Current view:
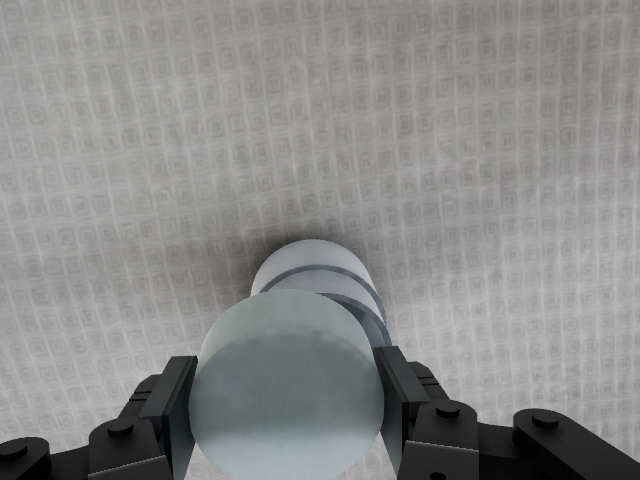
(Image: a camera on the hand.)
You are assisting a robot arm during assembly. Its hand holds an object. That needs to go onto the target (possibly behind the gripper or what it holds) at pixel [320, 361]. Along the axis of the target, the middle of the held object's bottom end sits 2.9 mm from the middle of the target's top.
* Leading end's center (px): (286, 366)
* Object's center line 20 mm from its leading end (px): (287, 410)
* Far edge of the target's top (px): (324, 424)
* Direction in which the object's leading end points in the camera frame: [-0.07, -0.35, 0.93]
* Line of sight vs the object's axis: 34°
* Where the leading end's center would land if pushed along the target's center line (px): (286, 361)
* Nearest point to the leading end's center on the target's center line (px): (321, 365)
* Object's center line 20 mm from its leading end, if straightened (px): (287, 404)
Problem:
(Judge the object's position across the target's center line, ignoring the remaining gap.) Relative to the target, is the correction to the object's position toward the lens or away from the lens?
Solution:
Away from the lens
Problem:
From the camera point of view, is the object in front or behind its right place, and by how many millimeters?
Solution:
In front, 0.8 mm
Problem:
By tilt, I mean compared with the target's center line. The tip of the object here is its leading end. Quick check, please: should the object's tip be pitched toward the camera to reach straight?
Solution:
No
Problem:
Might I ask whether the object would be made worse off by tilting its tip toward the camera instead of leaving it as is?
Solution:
Yes
